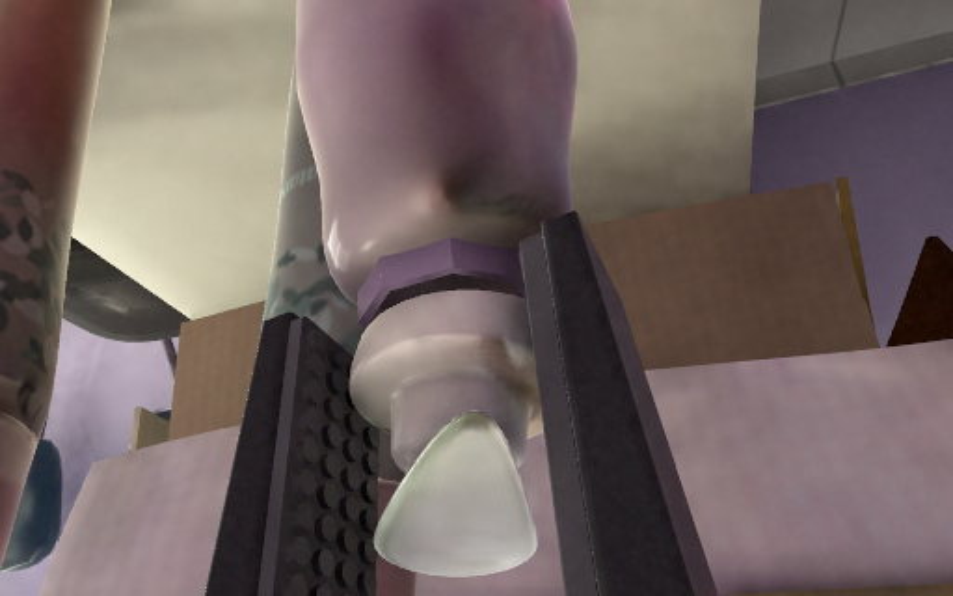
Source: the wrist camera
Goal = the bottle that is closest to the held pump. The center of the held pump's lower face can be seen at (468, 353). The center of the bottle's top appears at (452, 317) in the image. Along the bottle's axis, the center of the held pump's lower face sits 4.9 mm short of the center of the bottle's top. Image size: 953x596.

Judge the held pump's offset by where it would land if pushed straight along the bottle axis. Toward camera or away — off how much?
2.1 mm away from the camera.
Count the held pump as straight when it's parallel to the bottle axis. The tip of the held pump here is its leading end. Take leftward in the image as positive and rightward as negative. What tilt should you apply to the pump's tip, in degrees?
5°
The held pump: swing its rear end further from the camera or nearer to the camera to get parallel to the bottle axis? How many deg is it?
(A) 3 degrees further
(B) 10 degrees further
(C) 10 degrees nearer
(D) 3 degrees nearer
B
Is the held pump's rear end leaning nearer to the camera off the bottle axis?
yes
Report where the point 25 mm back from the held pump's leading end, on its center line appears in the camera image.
(466, 524)
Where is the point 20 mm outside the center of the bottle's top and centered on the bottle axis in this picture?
(463, 453)
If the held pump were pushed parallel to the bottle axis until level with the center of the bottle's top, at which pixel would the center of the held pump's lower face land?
(465, 322)
